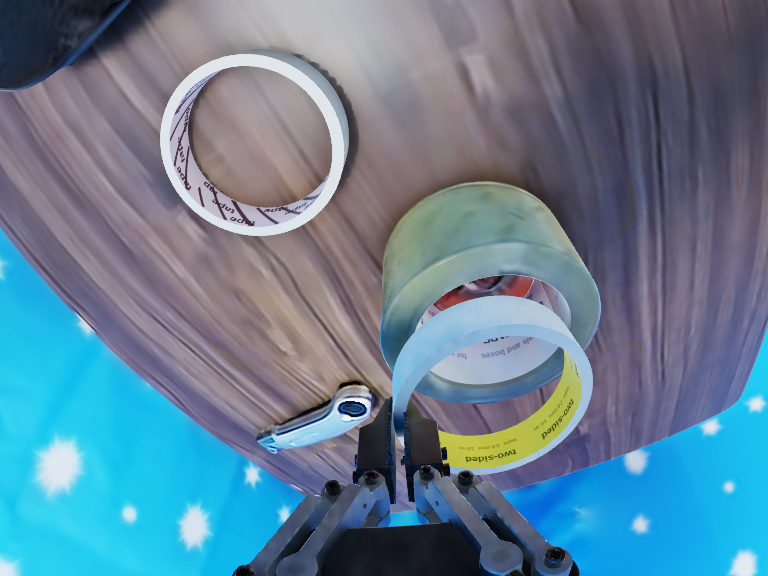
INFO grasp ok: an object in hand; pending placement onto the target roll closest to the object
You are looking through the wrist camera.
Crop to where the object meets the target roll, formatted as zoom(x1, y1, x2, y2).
zoom(360, 150, 740, 530)
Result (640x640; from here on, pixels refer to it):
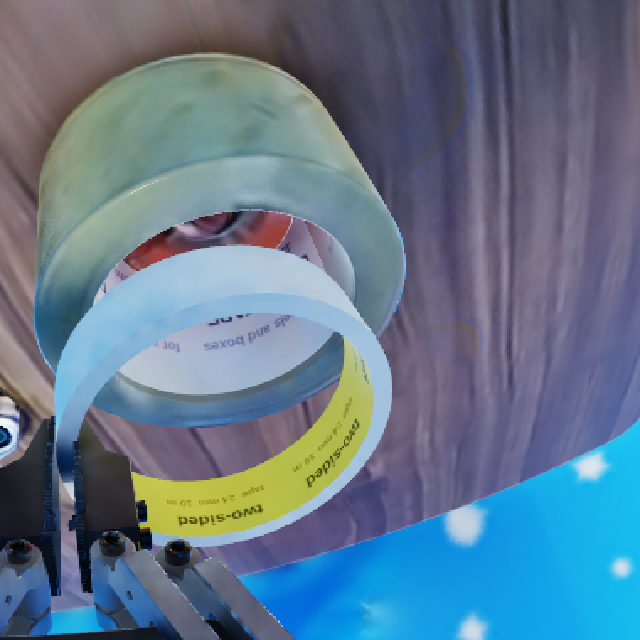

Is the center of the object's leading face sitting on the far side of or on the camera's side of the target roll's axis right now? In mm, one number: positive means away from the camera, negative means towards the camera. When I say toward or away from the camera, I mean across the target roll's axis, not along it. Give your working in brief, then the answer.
Leading end at (213, 386), target roll at (226, 321)
Gap along the axis ≈ 14.4 mm
Pushed straight on, it lands at (206, 349)
Its miss has a component of 23.1 px away from the camera
Scale that way ≈ 2.11 px/mm
Offset = 23.1 / 2.11 = 10.9 mm
So: 10.9

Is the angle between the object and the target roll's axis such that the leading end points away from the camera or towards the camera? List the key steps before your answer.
If it were straight, the object would be seen about 54° from end-on
It's seen about 42° from end-on
Its back end leans 54 - 42 = 12° towards the camera, so its leading end points away from the camera
So: Away
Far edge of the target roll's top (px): (245, 423)
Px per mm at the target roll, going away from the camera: 2.2
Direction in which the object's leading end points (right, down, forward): [0.00, -0.44, 0.90]
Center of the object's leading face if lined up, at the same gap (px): (235, 358)
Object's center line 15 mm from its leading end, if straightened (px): (221, 427)
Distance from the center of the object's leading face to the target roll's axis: 13.4 mm
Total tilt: 13°
